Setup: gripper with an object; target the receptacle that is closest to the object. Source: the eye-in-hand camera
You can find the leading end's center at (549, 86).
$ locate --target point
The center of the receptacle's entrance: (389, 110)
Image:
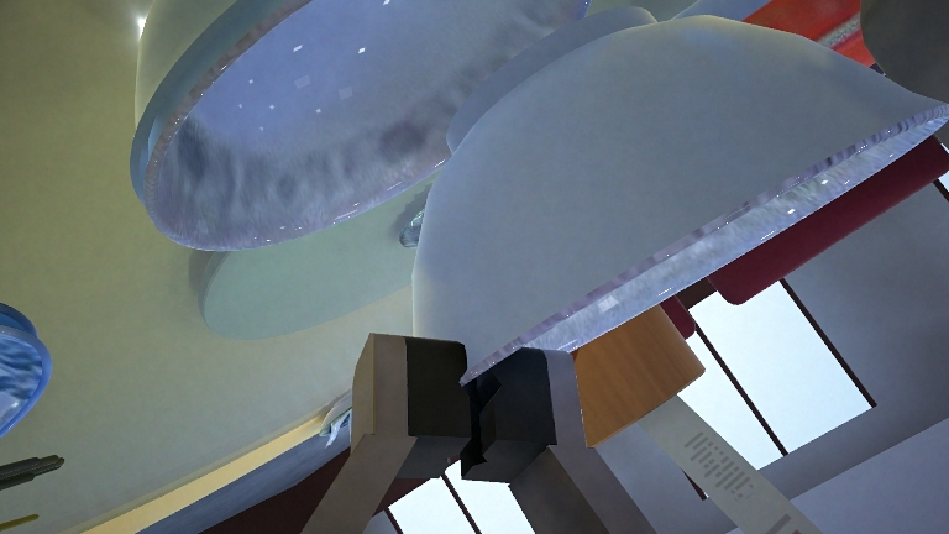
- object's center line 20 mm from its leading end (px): (598, 166)
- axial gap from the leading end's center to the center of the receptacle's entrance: 21 mm
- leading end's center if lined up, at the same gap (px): (437, 183)
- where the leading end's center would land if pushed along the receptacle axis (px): (495, 10)
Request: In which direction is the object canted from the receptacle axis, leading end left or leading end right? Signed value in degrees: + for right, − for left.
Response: 4
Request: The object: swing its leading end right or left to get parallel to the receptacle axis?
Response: left
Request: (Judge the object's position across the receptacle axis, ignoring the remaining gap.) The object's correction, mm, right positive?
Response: -32 mm
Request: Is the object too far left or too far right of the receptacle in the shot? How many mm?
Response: Right, 32 mm
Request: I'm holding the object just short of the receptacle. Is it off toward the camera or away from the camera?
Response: It's off toward the camera.
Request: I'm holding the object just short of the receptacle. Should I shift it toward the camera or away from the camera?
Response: I should shift it away from the camera.
